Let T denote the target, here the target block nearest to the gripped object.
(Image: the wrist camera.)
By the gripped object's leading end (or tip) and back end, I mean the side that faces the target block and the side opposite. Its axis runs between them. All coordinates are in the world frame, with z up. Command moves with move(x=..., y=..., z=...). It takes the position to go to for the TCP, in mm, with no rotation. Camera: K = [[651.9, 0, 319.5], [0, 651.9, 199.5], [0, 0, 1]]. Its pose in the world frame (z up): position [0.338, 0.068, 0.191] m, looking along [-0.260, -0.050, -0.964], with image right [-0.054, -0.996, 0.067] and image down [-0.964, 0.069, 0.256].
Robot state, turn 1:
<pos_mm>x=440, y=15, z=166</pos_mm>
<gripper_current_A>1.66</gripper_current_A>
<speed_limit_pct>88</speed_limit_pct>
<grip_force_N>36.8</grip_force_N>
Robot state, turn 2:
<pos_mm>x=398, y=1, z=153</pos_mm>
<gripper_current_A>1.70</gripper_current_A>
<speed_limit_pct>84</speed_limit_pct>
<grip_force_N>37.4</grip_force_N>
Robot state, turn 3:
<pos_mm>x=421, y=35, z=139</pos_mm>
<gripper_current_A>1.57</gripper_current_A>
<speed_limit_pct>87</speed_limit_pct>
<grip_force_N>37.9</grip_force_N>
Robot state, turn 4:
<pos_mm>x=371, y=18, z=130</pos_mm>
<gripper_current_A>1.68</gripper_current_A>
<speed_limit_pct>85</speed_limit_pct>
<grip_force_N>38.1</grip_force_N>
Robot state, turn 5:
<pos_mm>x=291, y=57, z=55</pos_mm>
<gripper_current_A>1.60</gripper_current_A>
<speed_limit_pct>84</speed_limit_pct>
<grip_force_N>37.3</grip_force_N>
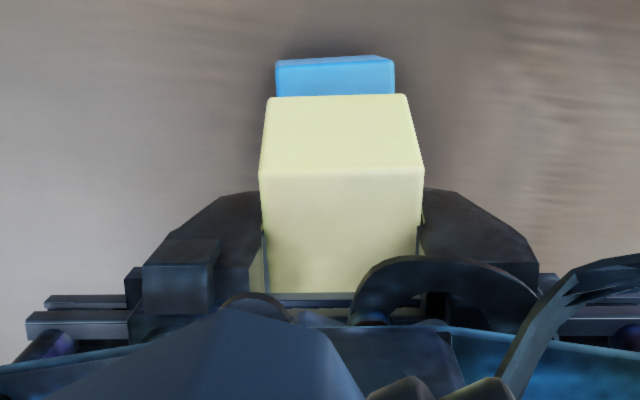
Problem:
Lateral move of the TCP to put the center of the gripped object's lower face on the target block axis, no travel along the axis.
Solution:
move(x=294, y=55, z=55)
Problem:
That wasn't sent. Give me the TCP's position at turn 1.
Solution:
x=440, y=15, z=166
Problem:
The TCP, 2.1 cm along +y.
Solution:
move(x=291, y=78, z=55)
